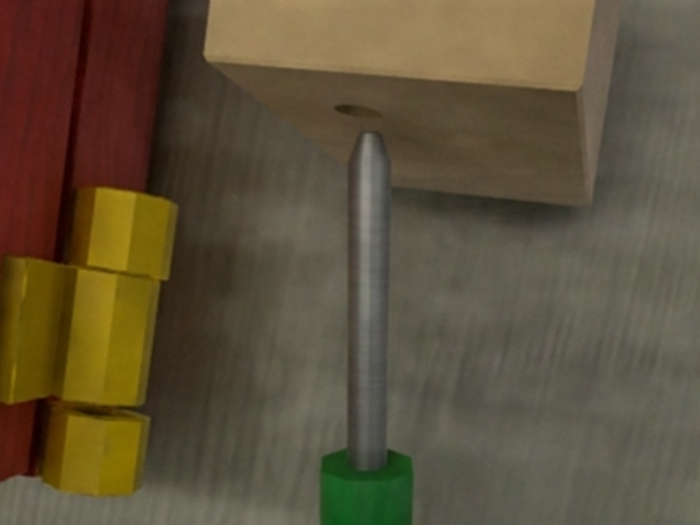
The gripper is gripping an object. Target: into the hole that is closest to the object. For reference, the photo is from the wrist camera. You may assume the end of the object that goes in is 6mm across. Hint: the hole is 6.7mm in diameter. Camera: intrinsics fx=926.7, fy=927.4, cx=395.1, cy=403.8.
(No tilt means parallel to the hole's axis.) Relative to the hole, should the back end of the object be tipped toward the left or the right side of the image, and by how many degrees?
Toward the left side, 7.5 degrees
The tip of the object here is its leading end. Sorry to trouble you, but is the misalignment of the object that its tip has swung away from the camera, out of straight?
No
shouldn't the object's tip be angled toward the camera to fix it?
no
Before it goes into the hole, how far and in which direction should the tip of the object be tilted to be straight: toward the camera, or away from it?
13.4° away from the camera
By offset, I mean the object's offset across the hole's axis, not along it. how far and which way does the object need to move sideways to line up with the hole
1.9 mm left
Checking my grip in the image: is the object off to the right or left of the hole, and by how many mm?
Right, 1.9 mm
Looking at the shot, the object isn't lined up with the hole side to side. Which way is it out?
Right
